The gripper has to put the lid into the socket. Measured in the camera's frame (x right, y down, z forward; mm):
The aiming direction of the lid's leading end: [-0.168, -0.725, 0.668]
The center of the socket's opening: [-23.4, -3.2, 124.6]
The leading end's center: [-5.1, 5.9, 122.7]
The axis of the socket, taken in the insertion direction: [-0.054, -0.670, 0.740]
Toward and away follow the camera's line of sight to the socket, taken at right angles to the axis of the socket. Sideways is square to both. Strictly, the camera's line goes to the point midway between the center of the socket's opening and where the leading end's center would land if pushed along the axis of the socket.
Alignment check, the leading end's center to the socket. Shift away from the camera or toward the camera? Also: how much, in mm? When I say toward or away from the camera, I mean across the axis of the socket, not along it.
Toward, 3.5 mm
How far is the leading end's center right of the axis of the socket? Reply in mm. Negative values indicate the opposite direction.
18.4
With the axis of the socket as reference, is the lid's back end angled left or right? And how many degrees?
Right, 7°
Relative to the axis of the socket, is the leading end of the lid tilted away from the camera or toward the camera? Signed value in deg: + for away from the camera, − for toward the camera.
-4
